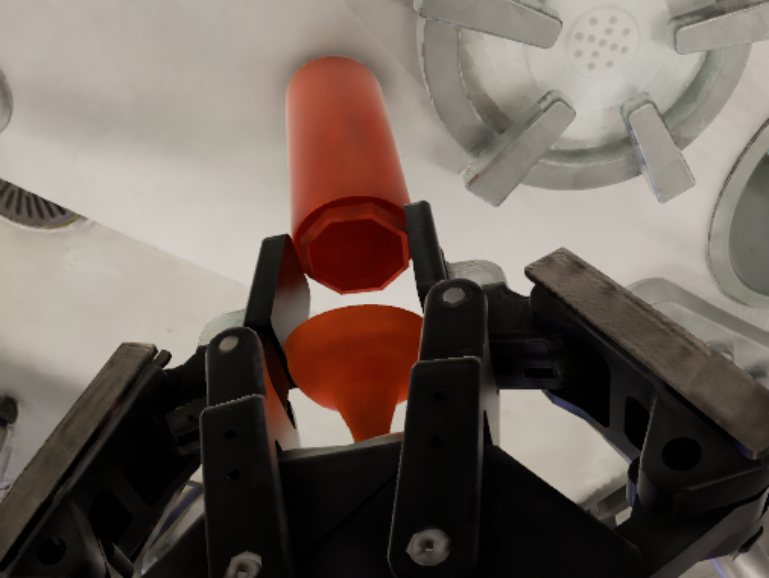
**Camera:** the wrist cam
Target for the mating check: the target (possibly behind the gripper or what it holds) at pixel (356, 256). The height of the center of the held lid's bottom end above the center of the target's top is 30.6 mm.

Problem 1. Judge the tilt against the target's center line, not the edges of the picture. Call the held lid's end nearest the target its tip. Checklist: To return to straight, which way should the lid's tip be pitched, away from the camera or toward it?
The tip should be pitched 5.9° away from the camera.

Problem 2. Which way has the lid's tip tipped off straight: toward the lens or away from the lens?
Toward the lens, by 5.9°.

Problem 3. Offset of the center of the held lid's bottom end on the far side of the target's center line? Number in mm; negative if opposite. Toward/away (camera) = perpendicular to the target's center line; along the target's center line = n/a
0.8
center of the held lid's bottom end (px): (360, 348)
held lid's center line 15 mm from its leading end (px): (364, 404)
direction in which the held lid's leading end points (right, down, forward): [-0.04, -0.64, 0.77]
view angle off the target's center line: 42.7°
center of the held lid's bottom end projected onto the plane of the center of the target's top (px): (356, 258)
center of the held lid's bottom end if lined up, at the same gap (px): (359, 346)
